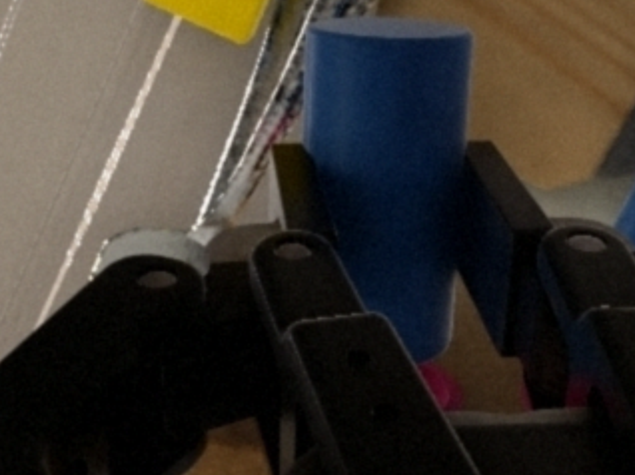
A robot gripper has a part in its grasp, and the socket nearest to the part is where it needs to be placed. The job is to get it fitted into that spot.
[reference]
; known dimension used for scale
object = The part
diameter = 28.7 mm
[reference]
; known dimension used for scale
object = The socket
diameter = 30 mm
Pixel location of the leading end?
(372, 333)

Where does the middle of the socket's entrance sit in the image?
(368, 386)

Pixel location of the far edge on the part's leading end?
(374, 302)

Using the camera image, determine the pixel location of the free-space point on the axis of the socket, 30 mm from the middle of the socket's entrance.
(377, 238)

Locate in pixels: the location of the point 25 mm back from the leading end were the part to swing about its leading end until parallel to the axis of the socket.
(380, 206)

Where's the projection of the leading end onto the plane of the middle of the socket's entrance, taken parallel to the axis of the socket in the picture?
(369, 391)

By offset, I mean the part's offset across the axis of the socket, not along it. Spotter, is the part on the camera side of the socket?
Yes

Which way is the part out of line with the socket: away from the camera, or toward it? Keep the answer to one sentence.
It is out of line toward the camera.

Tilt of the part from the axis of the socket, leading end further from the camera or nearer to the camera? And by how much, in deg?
0.8° further

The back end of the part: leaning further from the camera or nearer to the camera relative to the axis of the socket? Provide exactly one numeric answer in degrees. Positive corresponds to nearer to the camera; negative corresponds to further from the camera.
0.8

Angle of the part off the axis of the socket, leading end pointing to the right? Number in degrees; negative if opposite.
0.3
